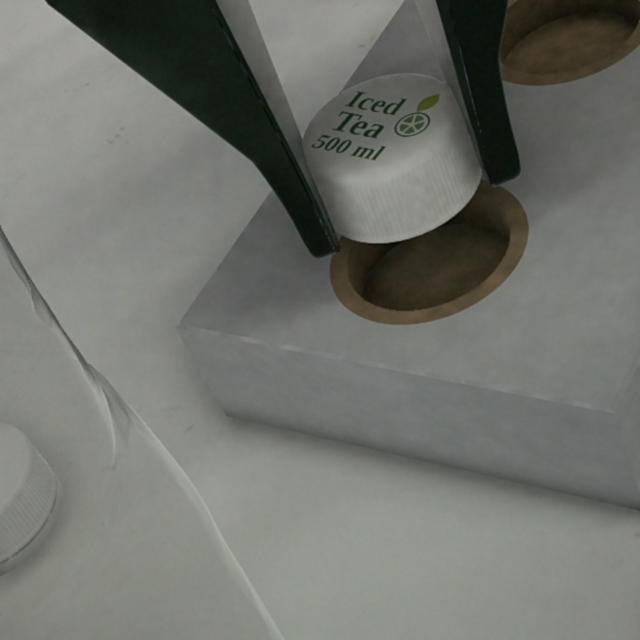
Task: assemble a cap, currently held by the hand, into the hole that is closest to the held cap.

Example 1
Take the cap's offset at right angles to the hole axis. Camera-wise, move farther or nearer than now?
Nearer
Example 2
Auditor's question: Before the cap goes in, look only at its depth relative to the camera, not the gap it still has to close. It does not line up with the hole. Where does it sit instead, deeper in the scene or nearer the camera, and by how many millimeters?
Deeper in the scene, 7.9 mm
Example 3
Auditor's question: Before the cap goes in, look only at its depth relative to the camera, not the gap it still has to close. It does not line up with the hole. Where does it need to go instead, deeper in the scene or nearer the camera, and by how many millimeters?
Nearer the camera, 7.9 mm
